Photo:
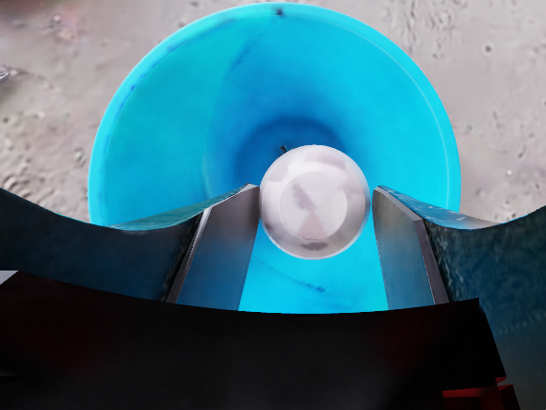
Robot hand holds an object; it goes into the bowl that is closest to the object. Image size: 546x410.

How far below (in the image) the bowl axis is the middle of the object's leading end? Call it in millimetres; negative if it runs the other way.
9.8
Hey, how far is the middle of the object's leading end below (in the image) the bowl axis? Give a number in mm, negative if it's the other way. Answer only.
9.8
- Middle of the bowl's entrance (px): [288, 178]
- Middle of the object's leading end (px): [314, 201]
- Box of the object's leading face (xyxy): [257, 145, 370, 259]
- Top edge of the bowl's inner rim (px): [289, 38]
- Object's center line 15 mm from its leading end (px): [313, 203]
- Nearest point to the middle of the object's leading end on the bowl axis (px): [286, 179]
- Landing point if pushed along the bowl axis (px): [313, 198]
